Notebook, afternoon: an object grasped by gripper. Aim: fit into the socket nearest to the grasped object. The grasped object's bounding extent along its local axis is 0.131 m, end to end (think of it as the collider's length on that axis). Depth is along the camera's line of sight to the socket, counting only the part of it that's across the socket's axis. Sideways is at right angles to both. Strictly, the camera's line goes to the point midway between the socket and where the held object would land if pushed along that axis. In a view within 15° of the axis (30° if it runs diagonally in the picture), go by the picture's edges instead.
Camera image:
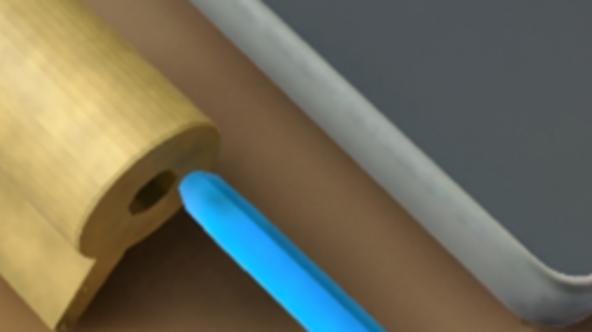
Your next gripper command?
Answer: Move the object 3.7 mm down in the image and 1.5 mm toward the camera. Then slide it straight in.
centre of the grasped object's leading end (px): (188, 179)
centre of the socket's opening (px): (153, 191)
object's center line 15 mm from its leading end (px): (272, 260)
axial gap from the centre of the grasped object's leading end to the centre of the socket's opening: 1.4 mm
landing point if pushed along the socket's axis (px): (180, 172)
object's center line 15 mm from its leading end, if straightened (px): (272, 261)
